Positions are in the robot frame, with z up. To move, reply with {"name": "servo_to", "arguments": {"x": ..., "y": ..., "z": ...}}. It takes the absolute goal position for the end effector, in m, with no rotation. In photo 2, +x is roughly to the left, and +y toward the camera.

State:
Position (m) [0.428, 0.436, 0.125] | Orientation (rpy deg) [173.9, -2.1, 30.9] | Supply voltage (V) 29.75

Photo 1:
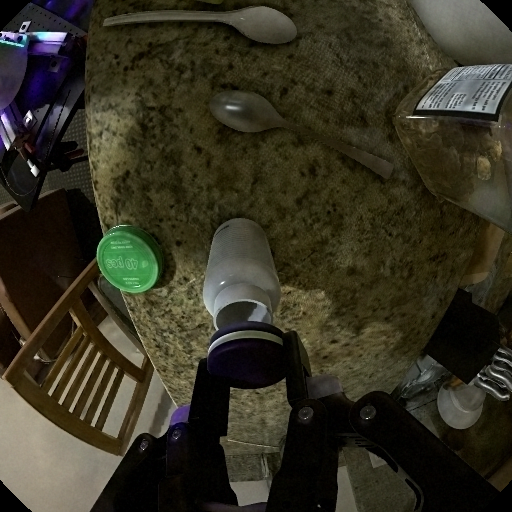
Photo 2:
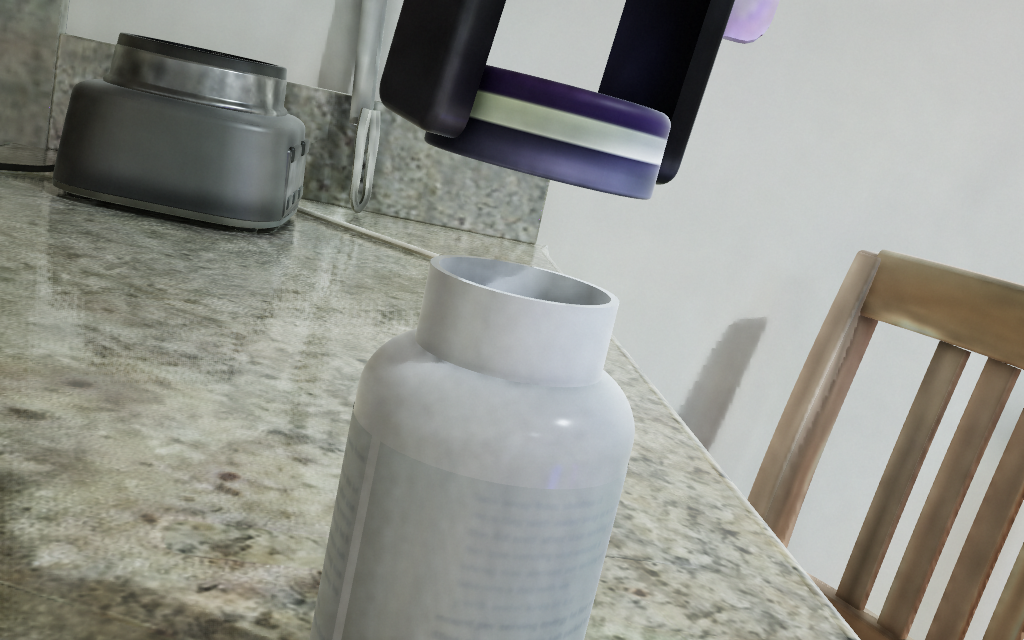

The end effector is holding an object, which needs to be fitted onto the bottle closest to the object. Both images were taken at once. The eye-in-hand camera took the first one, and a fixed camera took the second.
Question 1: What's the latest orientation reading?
[173.9, -2.1, 30.9]

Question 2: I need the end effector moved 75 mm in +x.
{"name": "servo_to", "arguments": {"x": 0.503, "y": 0.436, "z": 0.125}}

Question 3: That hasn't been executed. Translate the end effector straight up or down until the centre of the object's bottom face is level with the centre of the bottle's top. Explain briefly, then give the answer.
Now at [0.428, 0.436, 0.125]
Move by [0.000, 0.000, -0.019]
x: 0.428 + 0.000 = 0.428
y: 0.436 + 0.000 = 0.436
z: 0.125 - 0.019 = 0.106
Answer: {"name": "servo_to", "arguments": {"x": 0.428, "y": 0.436, "z": 0.106}}
